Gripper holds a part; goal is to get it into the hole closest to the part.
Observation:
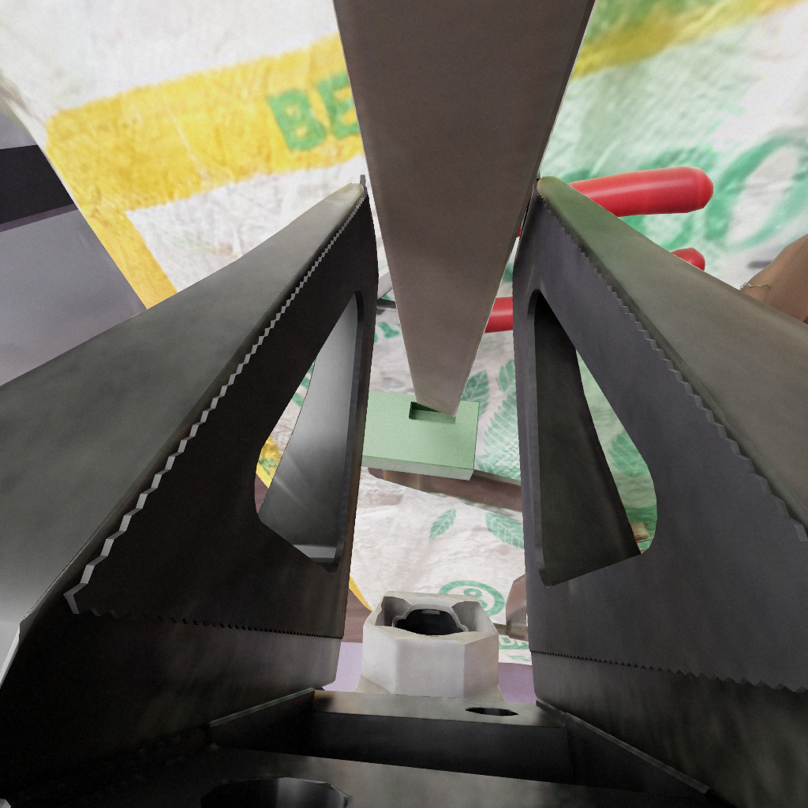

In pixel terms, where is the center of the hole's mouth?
(432, 412)
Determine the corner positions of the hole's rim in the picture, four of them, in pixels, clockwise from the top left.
(410, 401), (456, 406), (455, 424), (408, 419)
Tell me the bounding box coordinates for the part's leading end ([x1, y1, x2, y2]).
[416, 394, 458, 417]
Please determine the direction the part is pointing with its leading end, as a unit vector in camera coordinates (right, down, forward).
[0.07, 0.22, 0.97]
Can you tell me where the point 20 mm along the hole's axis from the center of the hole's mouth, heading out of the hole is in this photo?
(432, 400)
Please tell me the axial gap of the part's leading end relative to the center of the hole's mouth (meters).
0.032 m
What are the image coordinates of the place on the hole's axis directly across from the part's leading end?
(432, 392)
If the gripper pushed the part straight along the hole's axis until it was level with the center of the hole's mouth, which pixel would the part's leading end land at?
(436, 424)
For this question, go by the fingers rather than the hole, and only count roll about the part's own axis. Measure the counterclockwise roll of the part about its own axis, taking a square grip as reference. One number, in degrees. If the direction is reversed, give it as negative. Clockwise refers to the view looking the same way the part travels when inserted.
-21
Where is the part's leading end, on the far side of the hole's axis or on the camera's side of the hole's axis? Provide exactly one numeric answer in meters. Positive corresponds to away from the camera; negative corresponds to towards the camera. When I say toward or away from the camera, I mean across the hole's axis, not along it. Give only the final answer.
-0.007
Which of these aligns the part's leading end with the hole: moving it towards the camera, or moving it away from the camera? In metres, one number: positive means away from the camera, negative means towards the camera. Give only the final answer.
0.007
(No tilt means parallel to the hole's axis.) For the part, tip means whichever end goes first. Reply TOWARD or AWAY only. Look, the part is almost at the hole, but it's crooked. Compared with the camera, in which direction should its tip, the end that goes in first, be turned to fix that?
TOWARD
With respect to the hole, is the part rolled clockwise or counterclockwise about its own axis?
Clockwise
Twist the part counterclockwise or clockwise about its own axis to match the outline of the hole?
Counterclockwise
